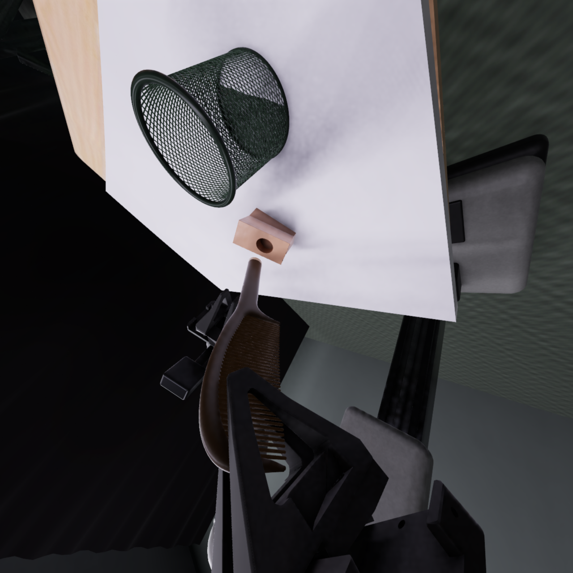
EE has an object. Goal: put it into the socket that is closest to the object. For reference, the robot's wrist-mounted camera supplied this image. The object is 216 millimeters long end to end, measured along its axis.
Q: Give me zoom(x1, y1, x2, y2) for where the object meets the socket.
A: zoom(200, 210, 300, 310)
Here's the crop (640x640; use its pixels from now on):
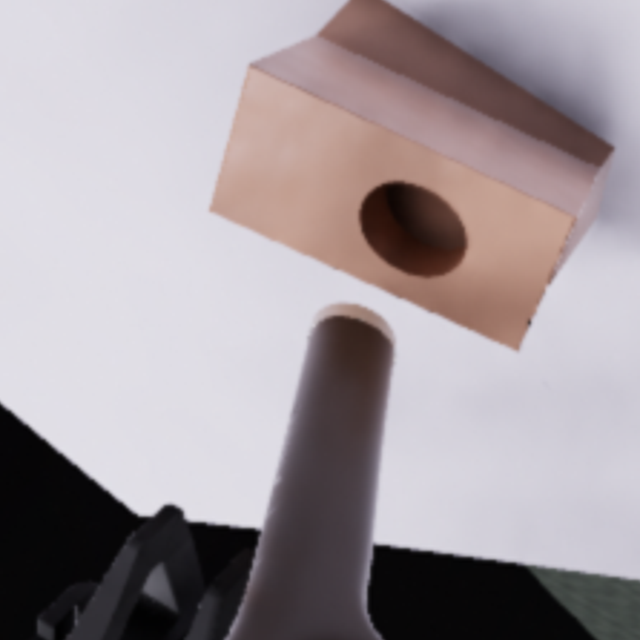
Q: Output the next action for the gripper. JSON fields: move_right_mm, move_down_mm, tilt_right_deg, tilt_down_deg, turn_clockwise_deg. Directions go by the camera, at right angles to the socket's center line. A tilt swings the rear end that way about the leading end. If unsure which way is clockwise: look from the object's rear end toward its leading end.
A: {"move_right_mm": 10.8, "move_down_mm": -18.9, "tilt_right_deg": -12, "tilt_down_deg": -5, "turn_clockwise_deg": 0}
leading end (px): (355, 329)
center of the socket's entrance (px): (413, 230)
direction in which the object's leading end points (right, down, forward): [-0.06, -0.55, 0.84]
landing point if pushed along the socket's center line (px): (372, 309)
